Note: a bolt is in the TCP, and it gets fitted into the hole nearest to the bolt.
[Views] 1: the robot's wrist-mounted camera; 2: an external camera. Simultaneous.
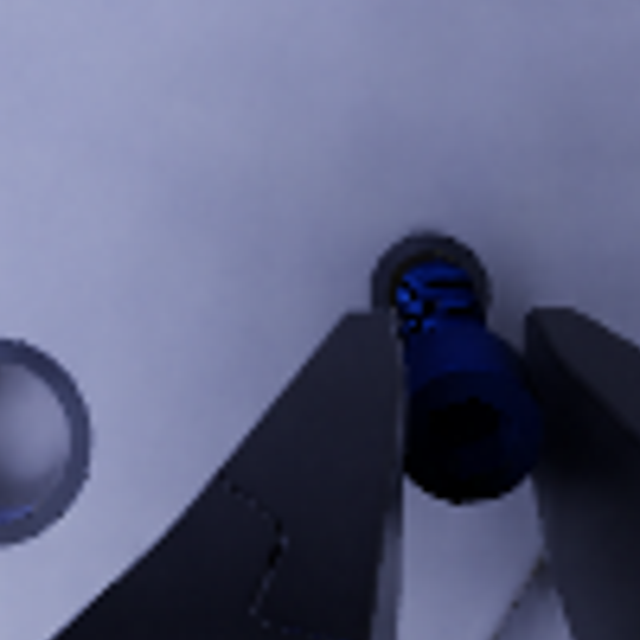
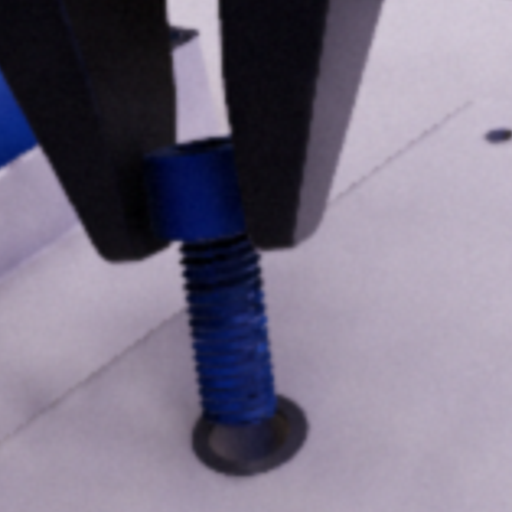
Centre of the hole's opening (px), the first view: (429,293)
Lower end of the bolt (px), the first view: (435,294)
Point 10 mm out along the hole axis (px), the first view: (433,297)
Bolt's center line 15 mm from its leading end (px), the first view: (451,361)
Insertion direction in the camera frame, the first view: [0.07, 0.08, 0.99]
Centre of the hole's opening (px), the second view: (248,431)
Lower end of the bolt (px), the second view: (239,413)
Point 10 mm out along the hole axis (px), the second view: (231,364)
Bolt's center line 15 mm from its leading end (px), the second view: (222,278)
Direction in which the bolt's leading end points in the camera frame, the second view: [0.18, 0.93, 0.33]
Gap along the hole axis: 2.9 mm
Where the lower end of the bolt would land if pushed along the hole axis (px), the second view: (244,431)
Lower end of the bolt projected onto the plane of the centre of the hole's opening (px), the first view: (434,293)

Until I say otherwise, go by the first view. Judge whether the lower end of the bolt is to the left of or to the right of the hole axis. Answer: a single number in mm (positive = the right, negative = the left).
0.5

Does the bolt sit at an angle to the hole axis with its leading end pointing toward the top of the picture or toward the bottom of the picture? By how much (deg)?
21.6° up

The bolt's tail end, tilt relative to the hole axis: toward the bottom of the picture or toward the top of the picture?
Down

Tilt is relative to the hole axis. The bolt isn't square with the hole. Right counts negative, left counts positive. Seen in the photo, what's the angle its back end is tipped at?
-2.8°

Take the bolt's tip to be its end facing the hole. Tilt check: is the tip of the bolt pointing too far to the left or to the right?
left

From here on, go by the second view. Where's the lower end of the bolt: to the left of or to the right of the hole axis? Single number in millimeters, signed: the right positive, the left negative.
-0.5
